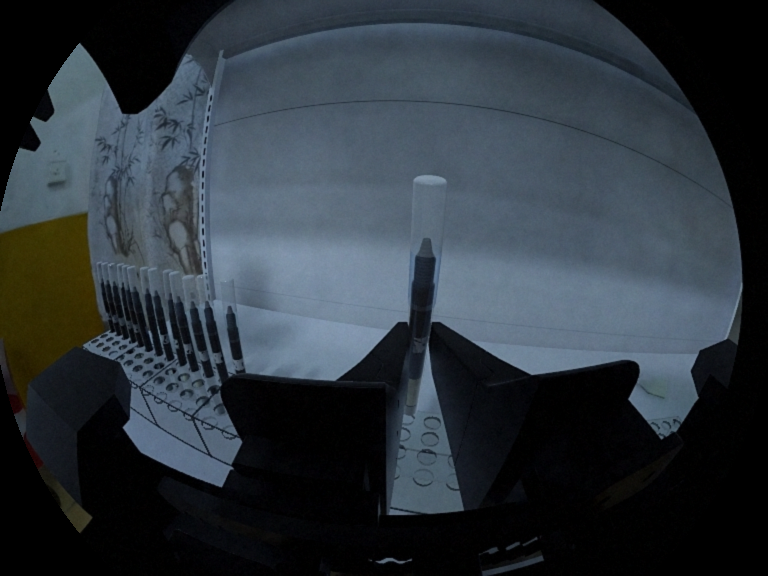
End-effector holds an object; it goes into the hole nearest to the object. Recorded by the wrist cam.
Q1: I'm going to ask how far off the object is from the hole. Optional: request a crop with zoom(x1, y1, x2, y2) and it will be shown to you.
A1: zoom(330, 340, 450, 460)
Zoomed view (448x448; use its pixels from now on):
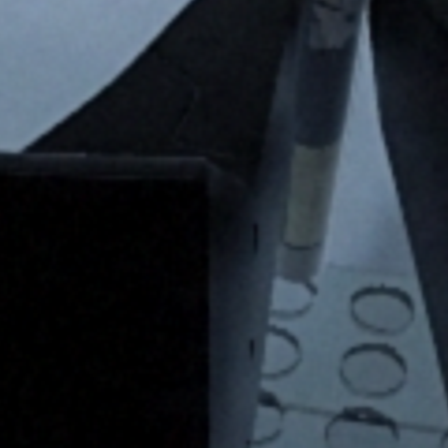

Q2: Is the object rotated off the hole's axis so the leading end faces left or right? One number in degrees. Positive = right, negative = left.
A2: 1

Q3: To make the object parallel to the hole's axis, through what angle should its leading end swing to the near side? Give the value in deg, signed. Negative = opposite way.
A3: 20

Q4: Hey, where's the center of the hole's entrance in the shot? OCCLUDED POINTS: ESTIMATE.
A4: (267, 349)

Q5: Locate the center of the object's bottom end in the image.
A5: (296, 260)

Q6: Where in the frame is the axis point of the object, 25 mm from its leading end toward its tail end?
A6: (306, 183)

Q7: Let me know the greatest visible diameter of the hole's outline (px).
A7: 67

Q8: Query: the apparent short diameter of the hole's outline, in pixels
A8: 48

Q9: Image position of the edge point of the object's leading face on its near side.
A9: (293, 286)

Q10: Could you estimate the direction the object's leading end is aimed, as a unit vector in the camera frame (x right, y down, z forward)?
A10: [0.02, 0.79, 0.61]

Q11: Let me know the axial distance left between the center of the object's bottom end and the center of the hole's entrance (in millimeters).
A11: 21.6

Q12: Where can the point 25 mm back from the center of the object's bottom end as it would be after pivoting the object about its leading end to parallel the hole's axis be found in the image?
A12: (313, 139)

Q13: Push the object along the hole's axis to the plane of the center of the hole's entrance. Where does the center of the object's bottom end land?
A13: (284, 346)

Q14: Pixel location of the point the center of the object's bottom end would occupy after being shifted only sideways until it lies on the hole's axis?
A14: (278, 262)

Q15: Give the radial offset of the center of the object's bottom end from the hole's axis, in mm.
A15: 3.1
